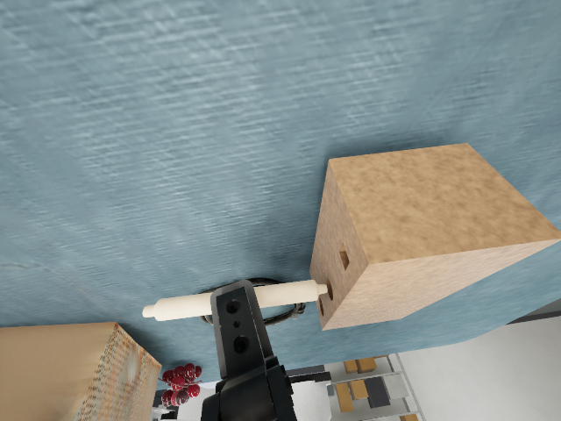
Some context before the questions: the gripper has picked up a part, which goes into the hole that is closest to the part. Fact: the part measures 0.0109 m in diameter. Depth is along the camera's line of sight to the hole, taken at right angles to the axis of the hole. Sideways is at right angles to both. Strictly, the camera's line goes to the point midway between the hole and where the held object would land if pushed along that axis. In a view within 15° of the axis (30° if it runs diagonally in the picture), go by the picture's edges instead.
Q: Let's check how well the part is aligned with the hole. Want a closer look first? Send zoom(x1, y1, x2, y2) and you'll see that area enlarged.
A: zoom(250, 250, 350, 350)
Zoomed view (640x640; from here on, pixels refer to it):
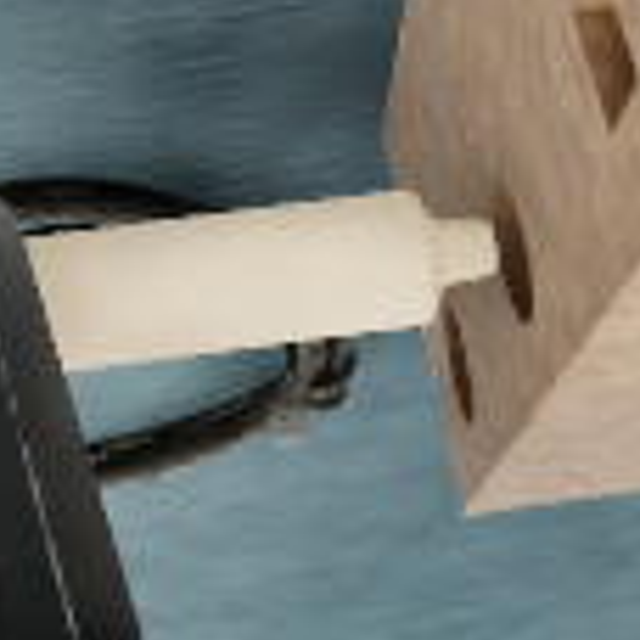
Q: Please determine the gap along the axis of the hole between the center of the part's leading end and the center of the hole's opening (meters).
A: 0.002 m
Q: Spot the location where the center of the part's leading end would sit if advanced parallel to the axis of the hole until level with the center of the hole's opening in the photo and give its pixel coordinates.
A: (513, 243)
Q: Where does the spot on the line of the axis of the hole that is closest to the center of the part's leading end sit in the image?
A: (490, 251)
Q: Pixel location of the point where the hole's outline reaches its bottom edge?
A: (526, 325)
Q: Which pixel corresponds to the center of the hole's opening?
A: (510, 248)
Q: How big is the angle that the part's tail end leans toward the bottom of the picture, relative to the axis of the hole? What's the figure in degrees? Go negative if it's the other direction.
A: -1
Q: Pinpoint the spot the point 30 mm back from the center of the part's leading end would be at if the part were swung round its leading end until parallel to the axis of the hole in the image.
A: (150, 294)
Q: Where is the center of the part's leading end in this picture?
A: (493, 246)
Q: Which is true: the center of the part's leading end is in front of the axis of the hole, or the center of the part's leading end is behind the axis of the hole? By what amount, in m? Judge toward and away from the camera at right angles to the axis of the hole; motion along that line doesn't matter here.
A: Unclear from this view: somewhere between 0.007 m in front and 0.003 m behind. I'd look again from closer, or from another side.
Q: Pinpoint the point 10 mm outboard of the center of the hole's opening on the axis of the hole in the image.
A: (398, 263)
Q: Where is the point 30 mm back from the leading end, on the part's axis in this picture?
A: (150, 289)
